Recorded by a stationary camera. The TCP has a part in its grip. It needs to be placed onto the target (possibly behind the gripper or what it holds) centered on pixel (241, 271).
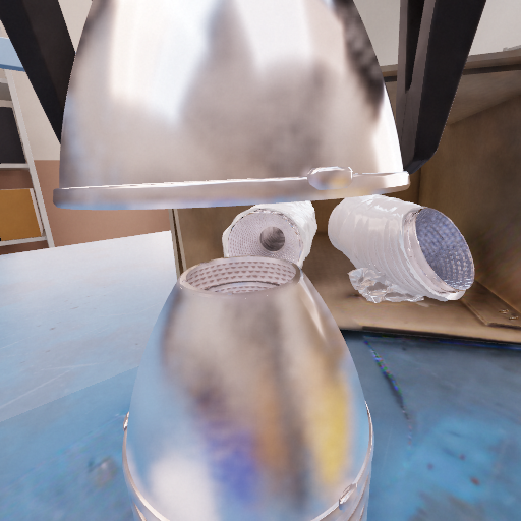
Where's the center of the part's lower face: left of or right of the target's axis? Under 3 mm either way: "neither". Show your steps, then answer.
Leading end at (238, 192), target at (241, 271)
Gap along the axis ≈ 20.4 mm
Pushed straight on, it lands at (243, 274)
Its miss has a component of 1.5 px right
Scale that way ≈ 3.87 px/mm
Offset = 1.5 / 3.87 = 0.4 mm
Answer: neither

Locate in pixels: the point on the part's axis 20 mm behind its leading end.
(232, 97)

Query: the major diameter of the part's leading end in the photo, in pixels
355 px

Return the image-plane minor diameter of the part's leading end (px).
17 px

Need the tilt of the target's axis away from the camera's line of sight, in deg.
72°

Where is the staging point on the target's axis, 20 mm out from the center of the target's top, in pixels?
(236, 193)

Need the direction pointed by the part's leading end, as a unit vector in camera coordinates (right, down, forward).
[0.05, 0.96, 0.27]

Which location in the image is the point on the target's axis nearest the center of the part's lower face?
(236, 192)
